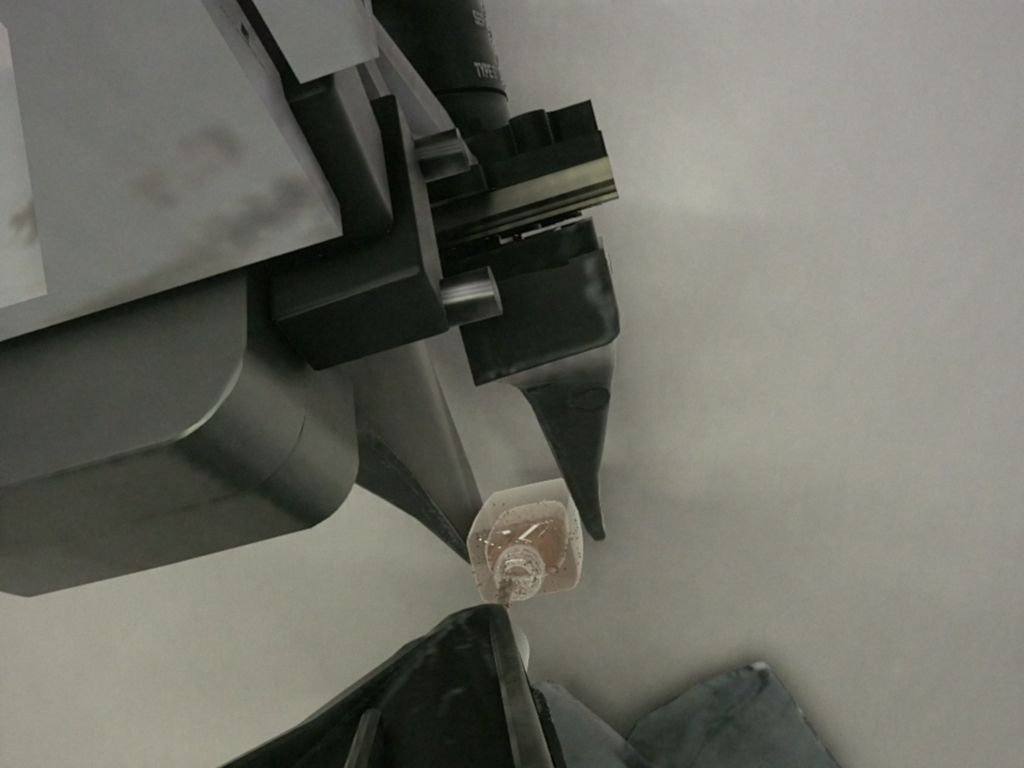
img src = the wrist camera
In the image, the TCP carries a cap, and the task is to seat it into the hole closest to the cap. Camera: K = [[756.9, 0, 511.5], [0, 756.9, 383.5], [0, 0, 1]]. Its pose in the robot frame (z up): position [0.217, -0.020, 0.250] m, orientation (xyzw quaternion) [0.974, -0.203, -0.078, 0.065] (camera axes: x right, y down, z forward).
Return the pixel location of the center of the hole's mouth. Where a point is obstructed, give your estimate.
(517, 579)
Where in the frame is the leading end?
(508, 583)
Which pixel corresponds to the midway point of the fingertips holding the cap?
(405, 681)
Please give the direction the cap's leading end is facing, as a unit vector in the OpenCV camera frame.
[0.11, -0.26, 0.96]
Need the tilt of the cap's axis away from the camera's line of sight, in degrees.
31
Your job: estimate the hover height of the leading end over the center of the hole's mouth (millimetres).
1.3
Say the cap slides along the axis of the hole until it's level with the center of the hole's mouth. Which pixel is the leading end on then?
(509, 581)
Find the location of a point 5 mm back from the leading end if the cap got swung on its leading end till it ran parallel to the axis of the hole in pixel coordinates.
(505, 592)
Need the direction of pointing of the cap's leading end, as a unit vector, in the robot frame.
[0.03, 0.10, -0.99]
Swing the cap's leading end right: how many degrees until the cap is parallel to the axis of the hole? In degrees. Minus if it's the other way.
3
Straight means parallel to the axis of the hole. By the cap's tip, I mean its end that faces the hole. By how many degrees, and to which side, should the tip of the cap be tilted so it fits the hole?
3° to the right
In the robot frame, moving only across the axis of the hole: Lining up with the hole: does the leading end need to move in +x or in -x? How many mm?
1.9 mm +x
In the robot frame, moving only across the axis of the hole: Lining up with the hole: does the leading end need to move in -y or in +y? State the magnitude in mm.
0.3 mm -y
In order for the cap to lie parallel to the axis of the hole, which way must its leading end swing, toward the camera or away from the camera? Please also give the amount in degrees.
5° away
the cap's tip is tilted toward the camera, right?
yes
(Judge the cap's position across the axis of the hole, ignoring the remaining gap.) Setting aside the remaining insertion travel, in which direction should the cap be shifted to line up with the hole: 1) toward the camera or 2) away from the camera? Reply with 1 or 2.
1
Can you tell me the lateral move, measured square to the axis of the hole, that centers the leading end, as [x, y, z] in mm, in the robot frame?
[1.9, -0.3, 0.0]
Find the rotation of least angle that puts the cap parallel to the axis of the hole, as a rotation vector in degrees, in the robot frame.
[-6, 2, 0]
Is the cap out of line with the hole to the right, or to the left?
left
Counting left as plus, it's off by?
1.6 mm
